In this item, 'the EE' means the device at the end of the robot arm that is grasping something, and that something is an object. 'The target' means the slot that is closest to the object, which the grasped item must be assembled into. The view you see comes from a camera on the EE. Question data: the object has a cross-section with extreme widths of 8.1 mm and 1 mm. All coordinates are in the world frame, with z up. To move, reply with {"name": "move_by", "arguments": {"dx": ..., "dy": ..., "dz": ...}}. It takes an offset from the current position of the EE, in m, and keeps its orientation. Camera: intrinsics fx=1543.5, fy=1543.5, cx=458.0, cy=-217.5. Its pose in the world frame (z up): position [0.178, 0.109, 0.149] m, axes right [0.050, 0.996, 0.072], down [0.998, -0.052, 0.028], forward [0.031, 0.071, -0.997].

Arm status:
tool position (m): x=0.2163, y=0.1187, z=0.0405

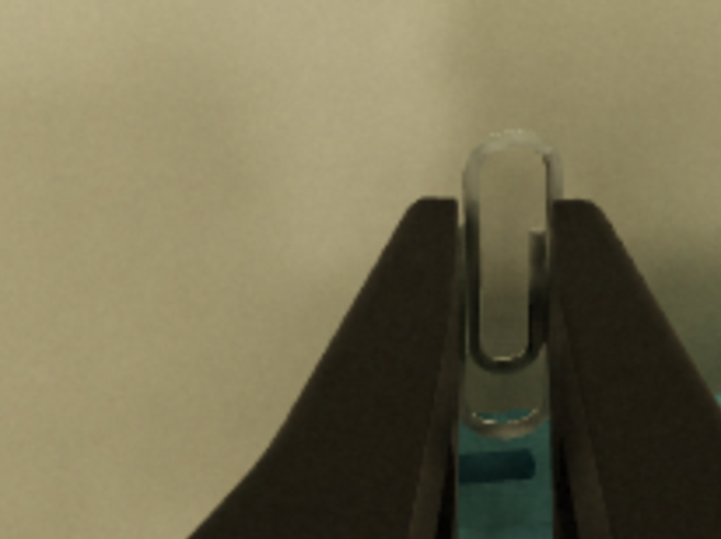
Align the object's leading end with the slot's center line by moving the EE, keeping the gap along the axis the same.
{"name": "move_by", "arguments": {"dx": 0.0008, "dy": -0.0028, "dz": 0.0017}}
